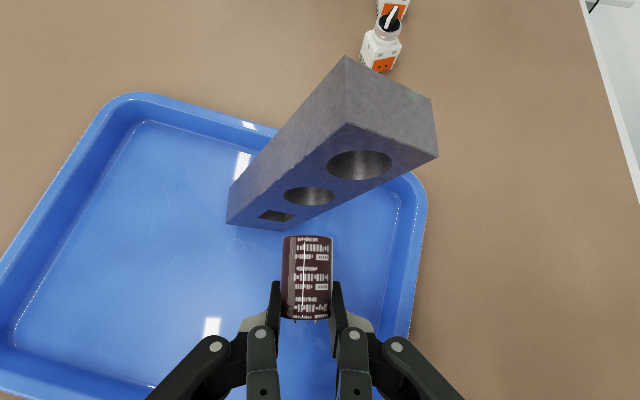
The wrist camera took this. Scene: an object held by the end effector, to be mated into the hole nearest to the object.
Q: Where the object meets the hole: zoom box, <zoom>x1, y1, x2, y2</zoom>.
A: <zoom>120, 110, 390, 380</zoom>
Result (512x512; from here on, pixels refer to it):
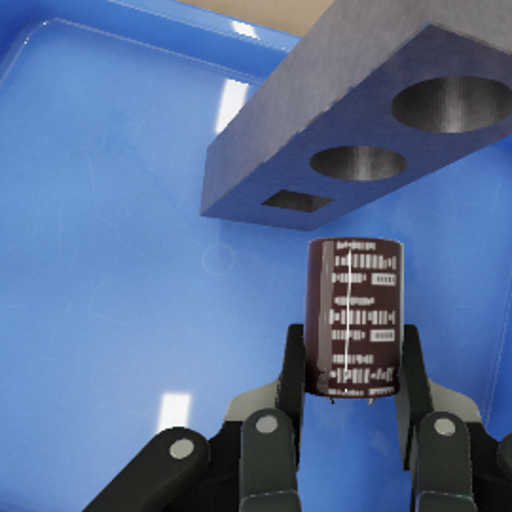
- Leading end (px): x=356, y=241
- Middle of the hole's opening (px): x=358, y=164
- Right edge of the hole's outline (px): x=408, y=165
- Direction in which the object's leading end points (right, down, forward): [0.02, -0.98, 0.22]
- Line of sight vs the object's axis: 85°
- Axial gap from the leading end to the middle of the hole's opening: 30.7 mm
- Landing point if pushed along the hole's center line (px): x=357, y=150

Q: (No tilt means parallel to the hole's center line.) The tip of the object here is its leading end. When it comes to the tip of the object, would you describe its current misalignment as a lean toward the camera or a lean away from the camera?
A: Toward

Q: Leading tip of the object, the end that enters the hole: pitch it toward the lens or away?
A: Away

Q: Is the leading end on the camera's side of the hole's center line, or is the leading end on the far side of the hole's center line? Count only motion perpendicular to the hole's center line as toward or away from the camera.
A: Camera's side

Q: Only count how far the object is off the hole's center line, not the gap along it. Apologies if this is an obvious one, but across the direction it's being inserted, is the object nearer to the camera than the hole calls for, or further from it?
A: nearer
